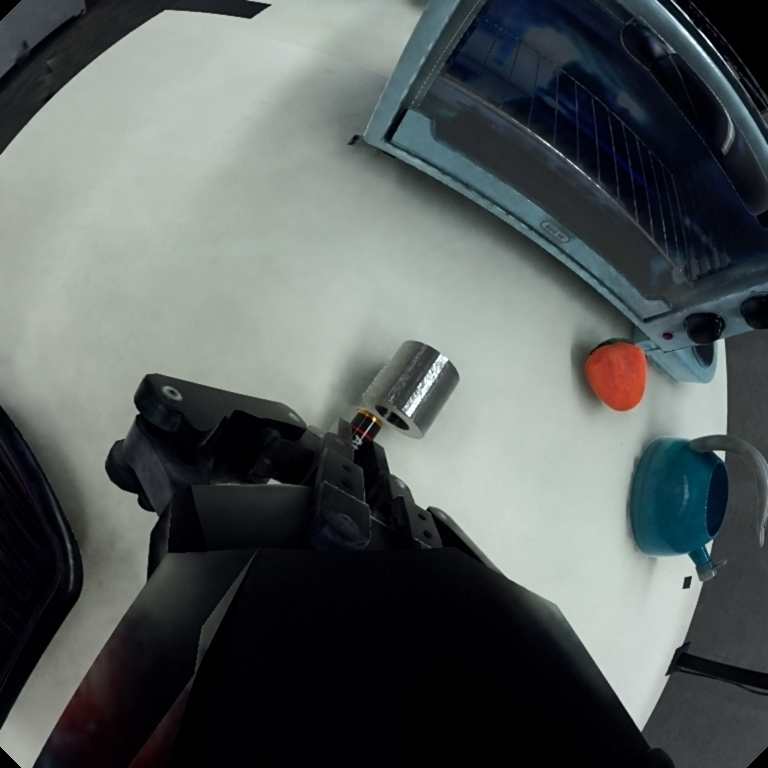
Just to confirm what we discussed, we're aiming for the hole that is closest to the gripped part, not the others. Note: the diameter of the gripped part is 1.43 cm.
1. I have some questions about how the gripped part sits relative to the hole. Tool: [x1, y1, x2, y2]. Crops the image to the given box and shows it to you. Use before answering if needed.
[320, 350, 440, 470]
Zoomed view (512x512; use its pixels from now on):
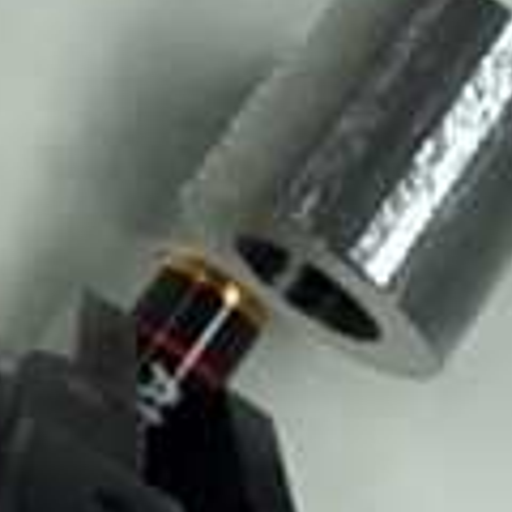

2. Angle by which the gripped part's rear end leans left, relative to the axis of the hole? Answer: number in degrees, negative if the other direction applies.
-1

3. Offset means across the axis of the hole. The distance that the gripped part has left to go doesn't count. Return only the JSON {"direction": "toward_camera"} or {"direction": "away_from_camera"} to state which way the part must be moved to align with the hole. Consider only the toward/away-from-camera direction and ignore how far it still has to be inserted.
{"direction": "toward_camera"}

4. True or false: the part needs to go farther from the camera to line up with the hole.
False

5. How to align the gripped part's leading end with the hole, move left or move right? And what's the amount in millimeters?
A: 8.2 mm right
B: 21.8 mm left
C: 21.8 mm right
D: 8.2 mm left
A

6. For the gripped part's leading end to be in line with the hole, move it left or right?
right
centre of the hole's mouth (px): (307, 290)
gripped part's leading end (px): (220, 286)
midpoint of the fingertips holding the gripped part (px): (120, 422)
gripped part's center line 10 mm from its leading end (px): (169, 357)
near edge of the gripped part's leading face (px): (227, 273)
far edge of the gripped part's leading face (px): (213, 298)
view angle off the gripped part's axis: 77°
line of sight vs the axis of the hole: 75°

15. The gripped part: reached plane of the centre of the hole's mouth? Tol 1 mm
no
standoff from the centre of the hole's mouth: 4.5 mm
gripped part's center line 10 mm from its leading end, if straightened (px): (168, 357)
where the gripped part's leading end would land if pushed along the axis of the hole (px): (242, 255)
